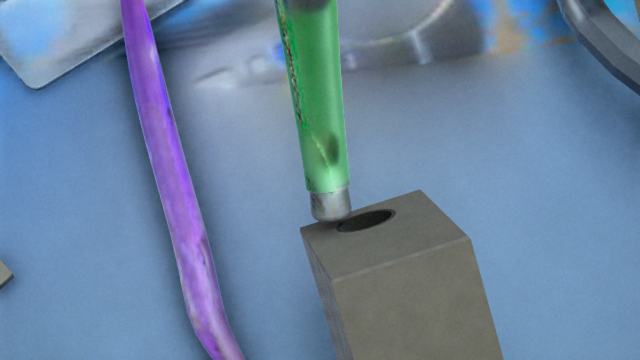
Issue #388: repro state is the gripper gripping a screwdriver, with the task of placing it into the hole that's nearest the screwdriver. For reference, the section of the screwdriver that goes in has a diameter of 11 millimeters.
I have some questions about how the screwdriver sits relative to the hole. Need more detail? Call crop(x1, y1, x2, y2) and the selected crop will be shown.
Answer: crop(230, 70, 470, 310)
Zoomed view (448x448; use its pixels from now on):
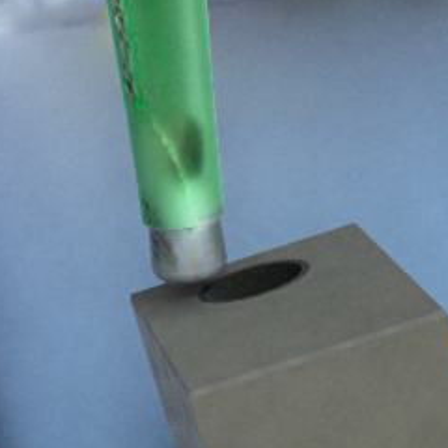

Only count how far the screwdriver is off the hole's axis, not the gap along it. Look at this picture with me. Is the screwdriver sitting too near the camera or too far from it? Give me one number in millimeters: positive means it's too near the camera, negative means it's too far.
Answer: -1.6 mm

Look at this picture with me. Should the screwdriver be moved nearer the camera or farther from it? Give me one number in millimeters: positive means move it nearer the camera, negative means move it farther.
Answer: +1.6 mm

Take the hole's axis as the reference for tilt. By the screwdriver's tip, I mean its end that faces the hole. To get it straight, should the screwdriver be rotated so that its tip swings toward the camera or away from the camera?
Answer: Toward the camera

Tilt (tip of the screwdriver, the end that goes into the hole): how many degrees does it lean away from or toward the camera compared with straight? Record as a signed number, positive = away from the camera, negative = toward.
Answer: 4°

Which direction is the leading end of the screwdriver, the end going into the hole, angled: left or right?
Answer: left

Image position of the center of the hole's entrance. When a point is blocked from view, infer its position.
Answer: [254, 281]

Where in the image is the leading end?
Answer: [190, 276]

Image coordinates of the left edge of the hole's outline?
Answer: [205, 295]

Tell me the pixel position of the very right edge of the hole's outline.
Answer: [302, 266]

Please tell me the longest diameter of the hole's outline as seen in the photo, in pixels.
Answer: 100 px

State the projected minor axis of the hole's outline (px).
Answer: 27 px

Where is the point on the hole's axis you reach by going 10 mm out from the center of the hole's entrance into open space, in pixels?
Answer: [232, 207]

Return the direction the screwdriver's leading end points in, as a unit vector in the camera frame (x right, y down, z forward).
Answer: [0.12, 0.95, 0.30]

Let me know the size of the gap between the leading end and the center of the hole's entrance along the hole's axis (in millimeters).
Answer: 2.5 mm

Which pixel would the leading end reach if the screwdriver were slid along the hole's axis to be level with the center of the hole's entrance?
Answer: [196, 294]
